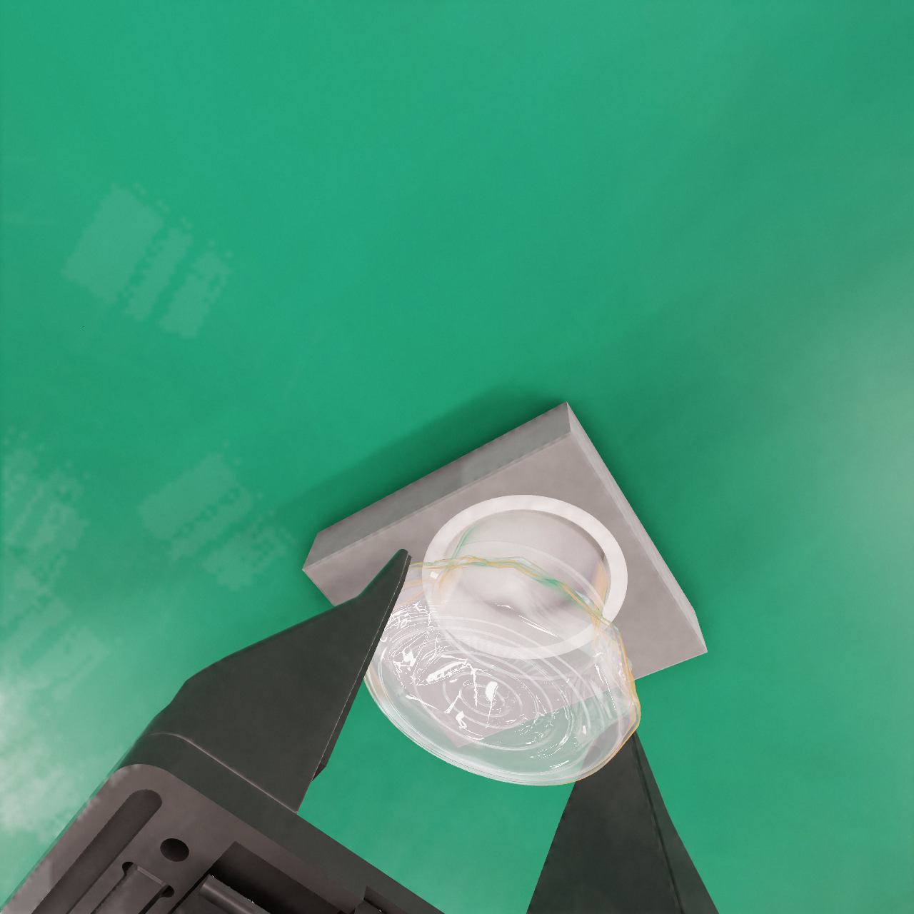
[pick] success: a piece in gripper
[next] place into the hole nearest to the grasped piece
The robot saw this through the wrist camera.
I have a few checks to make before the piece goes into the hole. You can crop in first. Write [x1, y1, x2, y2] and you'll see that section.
[270, 360, 750, 840]
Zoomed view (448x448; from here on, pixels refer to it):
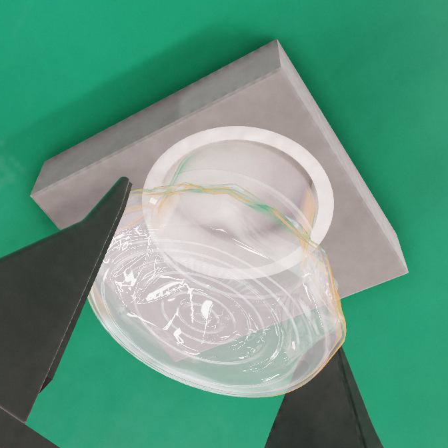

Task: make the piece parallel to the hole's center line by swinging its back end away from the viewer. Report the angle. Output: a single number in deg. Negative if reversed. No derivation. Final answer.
-6.8

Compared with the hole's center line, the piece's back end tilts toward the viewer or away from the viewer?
Away

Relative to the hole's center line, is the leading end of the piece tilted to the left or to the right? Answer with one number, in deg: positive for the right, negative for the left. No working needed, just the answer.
14.9

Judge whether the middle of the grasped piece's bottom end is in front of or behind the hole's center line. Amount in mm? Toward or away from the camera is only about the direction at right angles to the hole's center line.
In front, 10.5 mm

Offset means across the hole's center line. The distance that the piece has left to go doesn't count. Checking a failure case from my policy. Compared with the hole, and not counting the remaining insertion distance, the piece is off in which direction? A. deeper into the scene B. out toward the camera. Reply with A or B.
B

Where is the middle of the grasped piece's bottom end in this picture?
(242, 199)

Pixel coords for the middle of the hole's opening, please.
(236, 207)

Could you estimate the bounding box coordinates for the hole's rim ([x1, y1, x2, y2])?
[156, 139, 318, 268]

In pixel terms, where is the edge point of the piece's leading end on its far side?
(245, 249)

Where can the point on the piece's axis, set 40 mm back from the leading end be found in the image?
(201, 312)

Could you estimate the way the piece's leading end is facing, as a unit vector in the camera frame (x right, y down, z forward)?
[0.32, -0.56, 0.77]

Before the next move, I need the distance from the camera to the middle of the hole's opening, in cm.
21.0 cm

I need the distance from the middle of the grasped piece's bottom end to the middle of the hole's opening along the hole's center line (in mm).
9.5 mm

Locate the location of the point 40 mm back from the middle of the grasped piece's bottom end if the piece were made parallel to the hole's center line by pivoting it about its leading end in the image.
(244, 304)

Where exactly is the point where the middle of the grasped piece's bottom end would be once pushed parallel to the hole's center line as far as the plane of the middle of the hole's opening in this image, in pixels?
(242, 179)

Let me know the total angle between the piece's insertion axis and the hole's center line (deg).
16.3°
